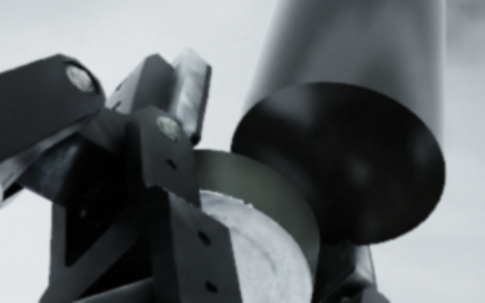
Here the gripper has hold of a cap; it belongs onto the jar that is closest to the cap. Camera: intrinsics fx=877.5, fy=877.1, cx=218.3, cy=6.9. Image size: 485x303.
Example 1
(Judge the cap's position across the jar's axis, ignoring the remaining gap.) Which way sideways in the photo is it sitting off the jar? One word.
left
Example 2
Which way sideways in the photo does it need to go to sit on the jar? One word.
right
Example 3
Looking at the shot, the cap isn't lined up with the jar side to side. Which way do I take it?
Right
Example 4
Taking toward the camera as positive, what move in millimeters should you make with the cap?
20 mm
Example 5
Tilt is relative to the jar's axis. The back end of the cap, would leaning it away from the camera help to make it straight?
Yes
